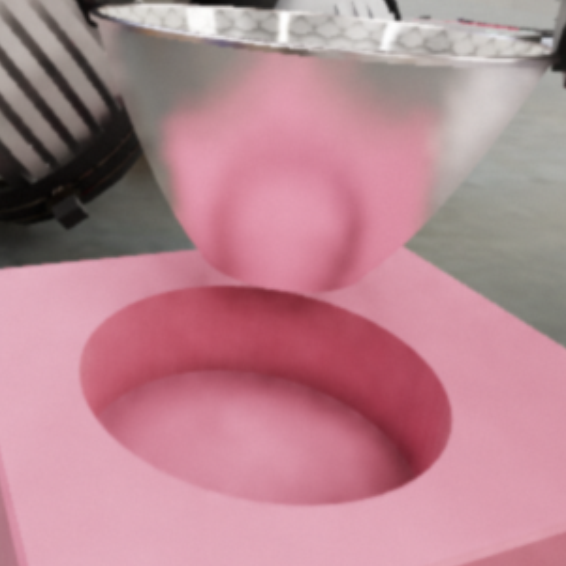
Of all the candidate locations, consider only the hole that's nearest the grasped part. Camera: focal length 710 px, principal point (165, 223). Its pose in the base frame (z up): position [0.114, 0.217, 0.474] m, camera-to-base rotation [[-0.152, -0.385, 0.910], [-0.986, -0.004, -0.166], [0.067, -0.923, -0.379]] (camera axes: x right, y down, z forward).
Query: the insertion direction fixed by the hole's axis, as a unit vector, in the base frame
[0.00, 0.00, -1.00]
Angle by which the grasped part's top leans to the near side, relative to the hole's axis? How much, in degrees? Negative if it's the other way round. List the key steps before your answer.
If it were straight, the grasped part would be seen about 66° from end-on
It's seen about 68° from end-on
Its top leans 68 - 66 = 2° to the far side, so its bottom points to the near side
Final answer: -2
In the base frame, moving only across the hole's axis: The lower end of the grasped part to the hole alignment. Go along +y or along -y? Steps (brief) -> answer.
Move right ≈ -0.7 mm, along [-0.35, -0.94, 0.00]
Move to the far side ≈ -29.2 mm, along [0.94, -0.35, 0.00]
y: -0.7 × -0.94 + -29.2 × -0.35 = 10.9 mm
Final answer: +y
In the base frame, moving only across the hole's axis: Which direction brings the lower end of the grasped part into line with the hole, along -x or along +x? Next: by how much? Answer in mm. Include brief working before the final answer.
Move right ≈ -0.7 mm, along [-0.35, -0.94, 0.00]
Move to the far side ≈ -29.2 mm, along [0.94, -0.35, 0.00]
x: -0.7 × -0.35 + -29.2 × 0.94 = -27.2 mm
Final answer: -x, 27.2 mm
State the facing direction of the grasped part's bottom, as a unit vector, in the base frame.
[-0.03, 0.01, -1.00]
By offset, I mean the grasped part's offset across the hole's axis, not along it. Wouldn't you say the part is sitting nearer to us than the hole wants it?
No
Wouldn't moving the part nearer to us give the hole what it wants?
Yes
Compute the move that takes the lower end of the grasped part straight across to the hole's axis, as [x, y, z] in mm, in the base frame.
[-27.1, 10.9, 0.0]
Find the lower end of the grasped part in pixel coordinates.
(281, 256)
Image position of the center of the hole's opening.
(261, 369)
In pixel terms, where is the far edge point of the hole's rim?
(273, 289)
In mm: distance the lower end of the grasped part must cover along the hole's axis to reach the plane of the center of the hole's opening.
5.8 mm
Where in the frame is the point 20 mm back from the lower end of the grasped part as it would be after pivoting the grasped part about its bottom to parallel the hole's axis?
(296, 151)
